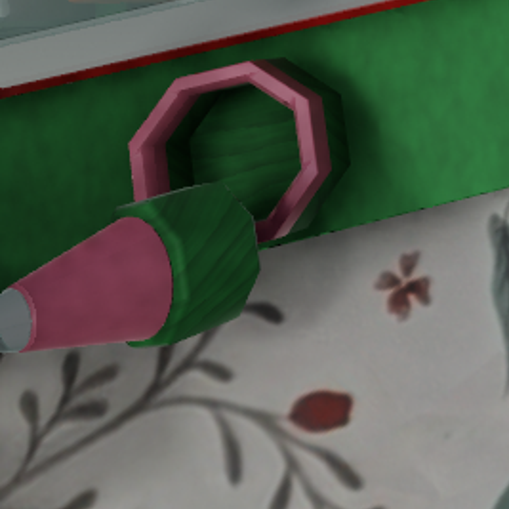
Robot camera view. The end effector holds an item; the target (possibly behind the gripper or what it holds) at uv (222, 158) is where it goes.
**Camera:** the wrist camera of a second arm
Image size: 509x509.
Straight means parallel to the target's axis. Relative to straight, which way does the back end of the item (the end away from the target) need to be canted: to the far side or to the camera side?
Camera side

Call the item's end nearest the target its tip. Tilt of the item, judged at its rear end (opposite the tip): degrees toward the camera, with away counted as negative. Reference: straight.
-25°

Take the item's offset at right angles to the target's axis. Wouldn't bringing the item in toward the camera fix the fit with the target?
No

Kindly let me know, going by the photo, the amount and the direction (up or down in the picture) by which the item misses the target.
Down, 14.7 mm

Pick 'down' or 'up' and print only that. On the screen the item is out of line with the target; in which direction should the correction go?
up
